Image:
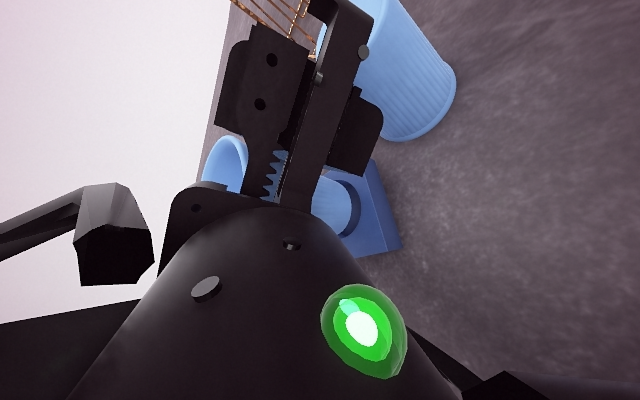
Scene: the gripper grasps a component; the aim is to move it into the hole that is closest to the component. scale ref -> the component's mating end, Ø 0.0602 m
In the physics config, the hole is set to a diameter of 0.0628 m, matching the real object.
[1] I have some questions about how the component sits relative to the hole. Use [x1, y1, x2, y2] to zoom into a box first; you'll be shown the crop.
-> [250, 120, 380, 250]
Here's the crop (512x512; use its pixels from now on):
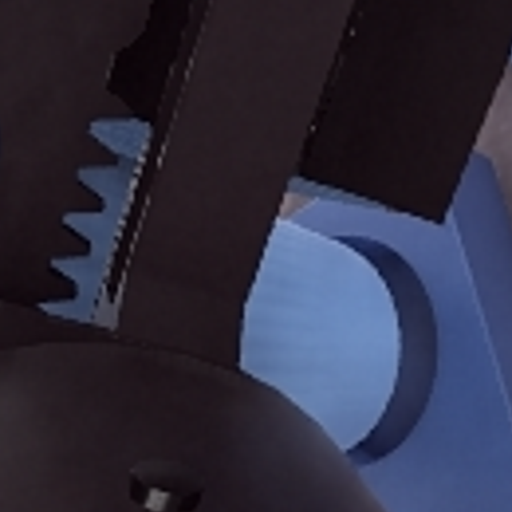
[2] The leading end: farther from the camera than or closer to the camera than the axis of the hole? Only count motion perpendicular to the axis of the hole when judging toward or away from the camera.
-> Closer
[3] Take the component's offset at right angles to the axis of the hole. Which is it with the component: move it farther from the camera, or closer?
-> Move it farther from the camera, 4.9 mm.
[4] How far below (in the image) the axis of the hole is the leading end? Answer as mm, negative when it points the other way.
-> 0.1
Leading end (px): (312, 349)
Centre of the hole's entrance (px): (338, 350)
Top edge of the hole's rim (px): (347, 235)
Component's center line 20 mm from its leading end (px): (256, 345)
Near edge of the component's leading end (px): (402, 356)
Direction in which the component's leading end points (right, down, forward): [0.70, 0.08, 0.71]
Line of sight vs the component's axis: 42°
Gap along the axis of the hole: 15.8 mm
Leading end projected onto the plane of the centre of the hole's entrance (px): (352, 352)
